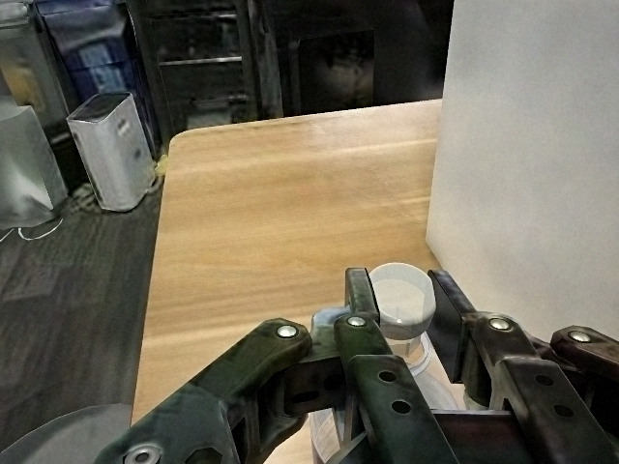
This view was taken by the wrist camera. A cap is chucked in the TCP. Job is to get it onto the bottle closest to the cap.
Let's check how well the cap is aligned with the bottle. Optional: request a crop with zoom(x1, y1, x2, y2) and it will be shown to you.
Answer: zoom(330, 260, 450, 380)
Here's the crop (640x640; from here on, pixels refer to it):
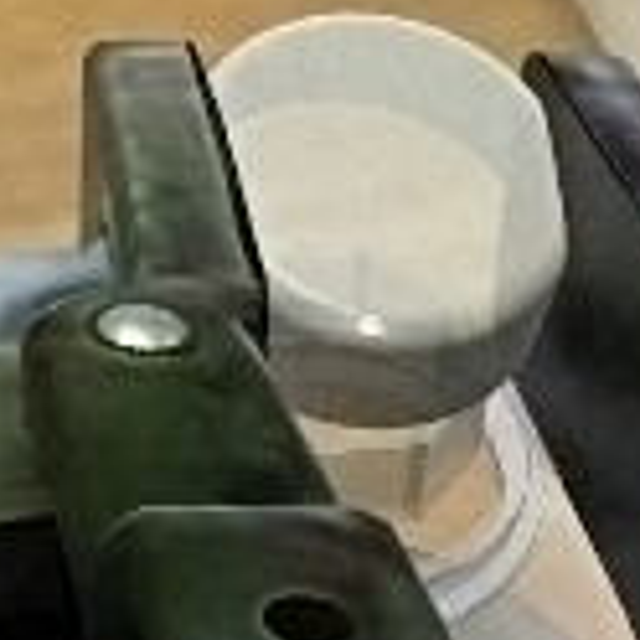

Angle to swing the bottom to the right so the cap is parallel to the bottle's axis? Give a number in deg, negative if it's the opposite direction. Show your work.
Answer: Bottom at (353, 257)
10 mm back along its center line: (378, 172)
If it were straight, that would be at (362, 145)
The difference has a component of 17.3 px to the right
At about 16.02 px/mm, that's 17.3 / 16.02 = 1.1 mm
Its tail end leans asin(1.1 / 10) = 6° that way, so its bottom points to the left
=> 6

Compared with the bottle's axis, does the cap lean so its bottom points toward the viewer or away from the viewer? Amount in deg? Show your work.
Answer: If it were straight, the cap would be seen about 45° from end-on
It's seen about 34° from end-on
Its tail end leans 45 - 34 = 11° toward the viewer, so its bottom points away from the viewer
=> Away, 11°

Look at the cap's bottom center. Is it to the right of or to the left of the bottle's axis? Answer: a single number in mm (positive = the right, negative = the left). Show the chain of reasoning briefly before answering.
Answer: Bottom at (353, 257), bottle at (339, 342)
Gap along the axis ≈ 8.0 mm
Pushed straight on, it lands at (346, 340)
Its miss has a component of 6.8 px to the right
Scale that way ≈ 14.95 px/mm
Offset = 6.8 / 14.95 = 0.5 mm
=> 0.5

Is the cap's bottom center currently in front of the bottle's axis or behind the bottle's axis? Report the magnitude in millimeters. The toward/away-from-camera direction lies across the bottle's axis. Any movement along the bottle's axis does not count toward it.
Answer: Behind, 0.3 mm
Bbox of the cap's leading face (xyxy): [163, 101, 546, 429]
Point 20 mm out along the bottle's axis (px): (357, 124)
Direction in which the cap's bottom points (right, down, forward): [-0.02, 0.66, 0.75]
